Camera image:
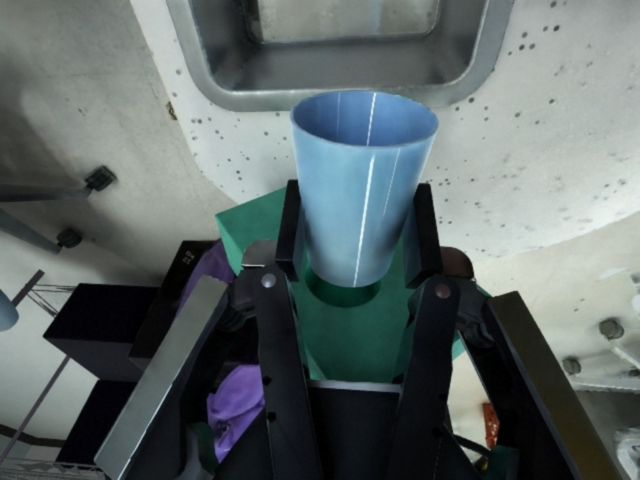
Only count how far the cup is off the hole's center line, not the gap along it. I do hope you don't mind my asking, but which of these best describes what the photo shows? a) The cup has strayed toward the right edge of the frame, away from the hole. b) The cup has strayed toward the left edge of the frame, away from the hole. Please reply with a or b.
a

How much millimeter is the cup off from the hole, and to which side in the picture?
2 mm to the right

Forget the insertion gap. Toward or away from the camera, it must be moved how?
Away from the camera

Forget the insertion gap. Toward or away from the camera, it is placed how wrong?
Too much toward the camera

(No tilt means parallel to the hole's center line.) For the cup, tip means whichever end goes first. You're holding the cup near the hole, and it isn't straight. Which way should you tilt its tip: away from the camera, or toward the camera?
away

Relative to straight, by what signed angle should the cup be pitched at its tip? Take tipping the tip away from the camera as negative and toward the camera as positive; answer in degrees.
-5°
